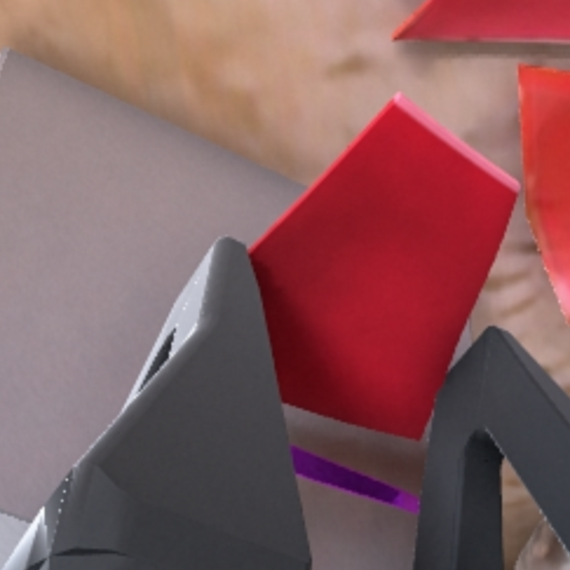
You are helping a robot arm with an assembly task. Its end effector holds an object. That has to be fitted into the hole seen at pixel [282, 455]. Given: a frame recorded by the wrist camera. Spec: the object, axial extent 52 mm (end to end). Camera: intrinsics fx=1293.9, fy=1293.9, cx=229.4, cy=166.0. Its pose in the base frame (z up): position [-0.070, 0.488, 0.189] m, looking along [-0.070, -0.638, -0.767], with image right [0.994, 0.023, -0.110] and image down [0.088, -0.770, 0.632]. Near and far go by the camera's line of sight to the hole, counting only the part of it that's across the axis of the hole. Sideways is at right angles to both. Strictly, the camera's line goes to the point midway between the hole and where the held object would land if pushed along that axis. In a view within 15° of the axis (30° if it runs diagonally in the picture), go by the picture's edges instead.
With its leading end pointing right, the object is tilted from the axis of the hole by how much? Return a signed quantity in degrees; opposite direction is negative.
8

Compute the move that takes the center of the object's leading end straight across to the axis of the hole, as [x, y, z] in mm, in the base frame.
[6.5, -3.3, -3.3]

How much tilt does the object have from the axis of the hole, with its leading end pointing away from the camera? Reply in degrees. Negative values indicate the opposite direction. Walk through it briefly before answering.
If it were straight, the object would be seen about 47° from end-on
It's seen about 50° from end-on
Its back end leans 50 - 47 = 3° farther from the camera, so its leading end points closer to the camera
=> -3

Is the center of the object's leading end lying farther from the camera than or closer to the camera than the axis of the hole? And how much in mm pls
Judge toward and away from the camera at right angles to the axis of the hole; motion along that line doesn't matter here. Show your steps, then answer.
Leading end at [286, 402], hole at [282, 455]
Gap along the axis ≈ 14.6 mm
Pushed straight in, it lands at [238, 454]
Its miss has a component of 30.4 px closer to the camera
Scale that way ≈ 4.79 px/mm
Offset = 30.4 / 4.79 = 6.3 mm
=> 6.3 mm closer

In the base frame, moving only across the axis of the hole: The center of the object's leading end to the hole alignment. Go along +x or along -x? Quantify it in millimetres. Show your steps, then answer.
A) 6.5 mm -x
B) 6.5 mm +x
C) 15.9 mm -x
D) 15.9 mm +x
Move right ≈ 4.8 mm, along [0.78, -0.40, 0.48]
Move farther from the camera ≈ 6.4 mm, along [0.43, -0.21, -0.88]
x: 4.8 × 0.78 + 6.4 × 0.43 = 6.5 mm
=> B

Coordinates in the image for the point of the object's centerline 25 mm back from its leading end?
[364, 278]

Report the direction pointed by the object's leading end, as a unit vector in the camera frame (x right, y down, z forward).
[-0.39, 0.75, 0.53]

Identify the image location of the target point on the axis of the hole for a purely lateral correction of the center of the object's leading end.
[331, 403]
